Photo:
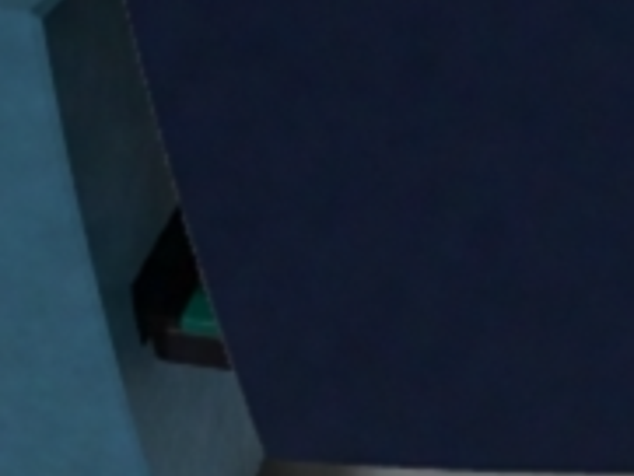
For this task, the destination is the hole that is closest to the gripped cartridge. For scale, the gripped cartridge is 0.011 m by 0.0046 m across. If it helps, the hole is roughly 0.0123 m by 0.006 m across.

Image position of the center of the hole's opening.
(166,265)
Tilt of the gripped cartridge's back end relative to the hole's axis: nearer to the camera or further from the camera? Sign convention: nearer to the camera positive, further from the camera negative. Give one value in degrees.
+1
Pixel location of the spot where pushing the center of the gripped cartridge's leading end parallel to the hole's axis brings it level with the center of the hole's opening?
(168,292)
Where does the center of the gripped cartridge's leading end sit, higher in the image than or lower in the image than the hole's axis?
Lower
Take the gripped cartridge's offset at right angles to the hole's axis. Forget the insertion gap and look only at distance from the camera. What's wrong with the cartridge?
Too far from the camera.
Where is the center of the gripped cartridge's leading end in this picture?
(172,292)
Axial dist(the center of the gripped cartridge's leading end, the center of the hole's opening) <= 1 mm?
Yes
